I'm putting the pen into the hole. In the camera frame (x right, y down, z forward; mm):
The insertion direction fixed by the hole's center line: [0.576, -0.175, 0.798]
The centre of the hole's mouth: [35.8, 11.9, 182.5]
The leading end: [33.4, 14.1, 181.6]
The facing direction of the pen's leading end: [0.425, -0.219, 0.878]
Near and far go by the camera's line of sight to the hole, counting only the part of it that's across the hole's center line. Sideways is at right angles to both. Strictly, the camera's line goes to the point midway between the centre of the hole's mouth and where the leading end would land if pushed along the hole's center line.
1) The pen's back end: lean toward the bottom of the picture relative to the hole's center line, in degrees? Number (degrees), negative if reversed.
7
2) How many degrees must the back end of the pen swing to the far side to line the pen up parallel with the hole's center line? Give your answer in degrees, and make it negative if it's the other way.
7
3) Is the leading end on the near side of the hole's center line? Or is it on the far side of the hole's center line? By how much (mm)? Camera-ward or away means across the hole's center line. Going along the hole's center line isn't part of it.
far side, 2 mm
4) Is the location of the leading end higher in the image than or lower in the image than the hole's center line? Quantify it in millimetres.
lower, 1 mm
